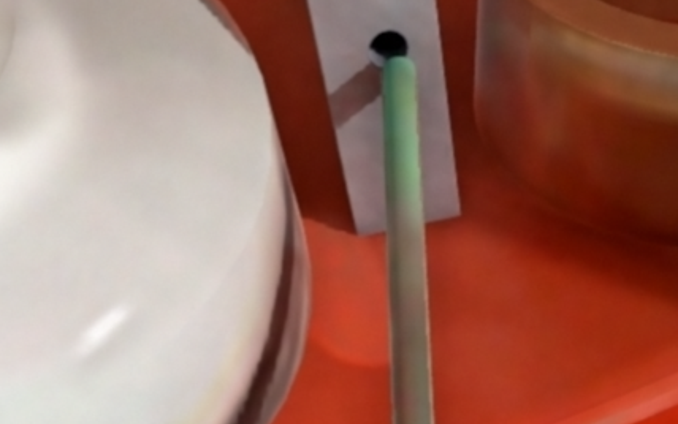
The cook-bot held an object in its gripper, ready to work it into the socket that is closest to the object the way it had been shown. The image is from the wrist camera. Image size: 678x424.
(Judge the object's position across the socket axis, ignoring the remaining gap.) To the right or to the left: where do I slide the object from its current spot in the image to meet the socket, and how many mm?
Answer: To the left, 1.0 mm
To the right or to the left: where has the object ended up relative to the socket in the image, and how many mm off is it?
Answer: To the right, 1.0 mm
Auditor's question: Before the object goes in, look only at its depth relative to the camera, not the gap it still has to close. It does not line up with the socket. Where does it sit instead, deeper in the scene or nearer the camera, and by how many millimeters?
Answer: Deeper in the scene, 3.3 mm
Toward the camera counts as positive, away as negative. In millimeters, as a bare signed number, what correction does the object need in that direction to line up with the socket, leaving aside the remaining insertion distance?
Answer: 3.3
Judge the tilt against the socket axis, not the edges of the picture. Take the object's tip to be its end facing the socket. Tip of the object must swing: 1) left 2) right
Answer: 1
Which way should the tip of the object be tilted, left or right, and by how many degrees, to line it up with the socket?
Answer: Left, 8 degrees
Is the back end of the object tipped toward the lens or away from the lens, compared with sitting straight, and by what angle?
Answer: Away from the lens, 10°
